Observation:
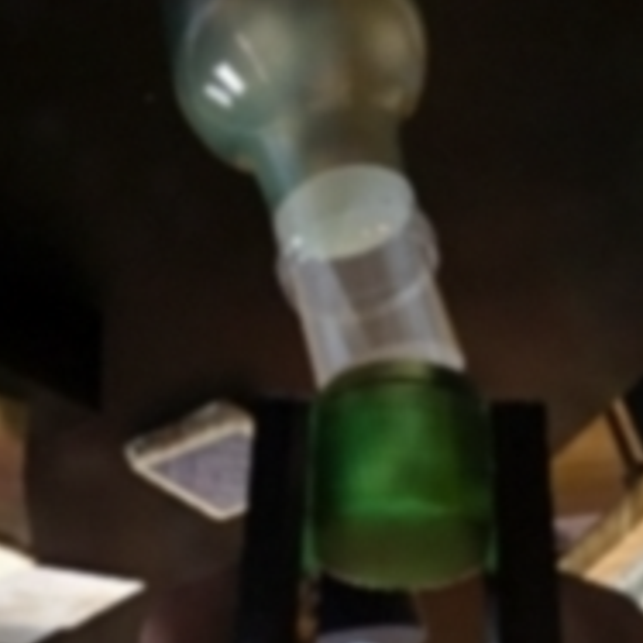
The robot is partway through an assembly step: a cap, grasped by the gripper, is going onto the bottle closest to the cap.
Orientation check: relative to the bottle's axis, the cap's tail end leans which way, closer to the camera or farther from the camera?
Closer
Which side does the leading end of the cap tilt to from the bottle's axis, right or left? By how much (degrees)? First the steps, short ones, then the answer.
Leading end at (403, 411)
20 mm back along its center line: (400, 535)
If it were straight, that would be at (441, 539)
The difference has a component of 38.0 px left
At about 7.58 px/mm, that's 38.0 / 7.58 = 5.0 mm
Its tail end leans asin(5.0 / 20) = 14° that way, so its leading end points right
Final answer: Right, 14°
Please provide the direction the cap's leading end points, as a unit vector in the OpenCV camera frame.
[0.00, -0.71, 0.70]
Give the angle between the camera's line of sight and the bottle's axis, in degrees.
62°
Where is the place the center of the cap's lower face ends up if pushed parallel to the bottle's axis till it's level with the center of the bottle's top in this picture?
(396, 389)
